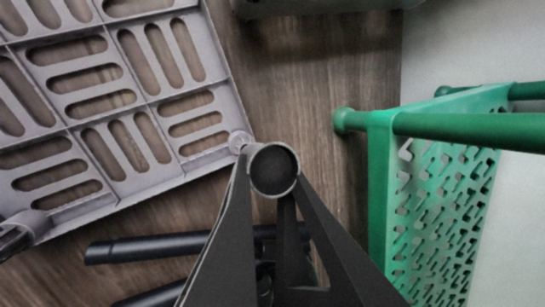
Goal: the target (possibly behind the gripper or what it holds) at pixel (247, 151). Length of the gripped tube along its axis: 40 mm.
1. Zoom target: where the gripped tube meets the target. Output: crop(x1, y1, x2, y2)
crop(210, 90, 310, 190)
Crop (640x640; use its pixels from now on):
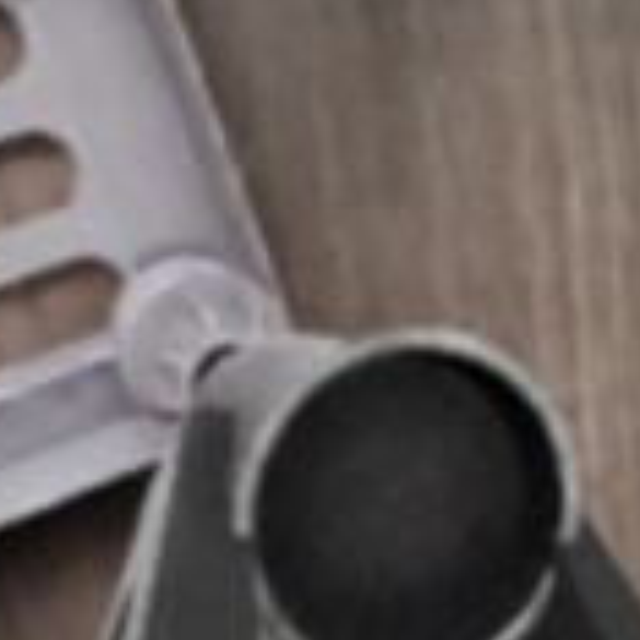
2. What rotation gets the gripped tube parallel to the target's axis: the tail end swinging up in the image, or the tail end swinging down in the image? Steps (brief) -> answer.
Leading end at [284, 440]
30 mm back along its center line: [374, 491]
If it were straight, that would be at [366, 533]
The difference has a component of 40.5 px up in the image
At about 11.48 px/mm, that's 40.5 / 11.48 = 3.5 mm
Its tail end leans asin(3.5 / 30) = 7° that way, so its leading end points down in the image
Answer: down
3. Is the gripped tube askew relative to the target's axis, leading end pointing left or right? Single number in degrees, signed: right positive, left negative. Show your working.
Leading end at [284, 440]
30 mm back along its center line: [374, 491]
If it were straight, that would be at [366, 533]
The difference has a component of 9.6 px right
At about 11.65 px/mm, that's 9.6 / 11.65 = 0.8 mm
Its tail end leans asin(0.8 / 30) = 2° that way, so its leading end points left
Answer: -2
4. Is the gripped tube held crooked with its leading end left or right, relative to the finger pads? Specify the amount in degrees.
0°
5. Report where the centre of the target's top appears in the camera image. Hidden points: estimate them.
[238, 389]
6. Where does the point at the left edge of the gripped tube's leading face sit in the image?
[178, 450]
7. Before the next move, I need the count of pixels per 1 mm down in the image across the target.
7.7
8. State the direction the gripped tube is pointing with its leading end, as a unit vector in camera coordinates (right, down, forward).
[-0.34, -0.11, 0.93]
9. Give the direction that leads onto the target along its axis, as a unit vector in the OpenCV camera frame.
[-0.32, -0.23, 0.92]
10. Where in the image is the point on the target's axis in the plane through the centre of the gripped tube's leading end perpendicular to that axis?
[281, 439]
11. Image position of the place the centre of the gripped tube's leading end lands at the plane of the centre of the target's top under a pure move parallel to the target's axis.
[240, 390]
